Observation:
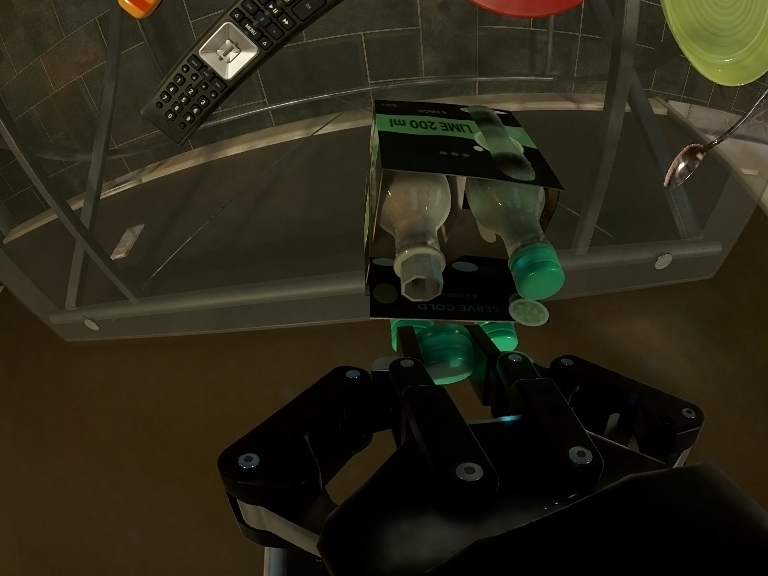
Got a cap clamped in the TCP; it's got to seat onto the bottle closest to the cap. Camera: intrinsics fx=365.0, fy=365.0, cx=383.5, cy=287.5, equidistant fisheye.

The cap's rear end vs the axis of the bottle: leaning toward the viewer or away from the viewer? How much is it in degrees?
0.7° away
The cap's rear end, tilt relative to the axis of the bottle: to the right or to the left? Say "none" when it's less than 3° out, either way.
none
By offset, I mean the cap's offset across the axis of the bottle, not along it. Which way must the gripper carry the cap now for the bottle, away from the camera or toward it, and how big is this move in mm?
Toward the camera, 3 mm.
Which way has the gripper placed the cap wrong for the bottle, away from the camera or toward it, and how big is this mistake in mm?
Away from the camera, 3 mm.
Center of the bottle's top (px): (422, 288)
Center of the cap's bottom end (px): (441, 338)
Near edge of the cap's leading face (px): (439, 323)
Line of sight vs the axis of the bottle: 51.7°
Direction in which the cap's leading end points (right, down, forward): [-0.03, -0.79, 0.62]
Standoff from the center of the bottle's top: 27 mm
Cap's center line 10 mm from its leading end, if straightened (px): (443, 358)
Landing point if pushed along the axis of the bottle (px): (434, 290)
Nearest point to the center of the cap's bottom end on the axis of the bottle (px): (427, 337)
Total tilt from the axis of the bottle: 0.7°
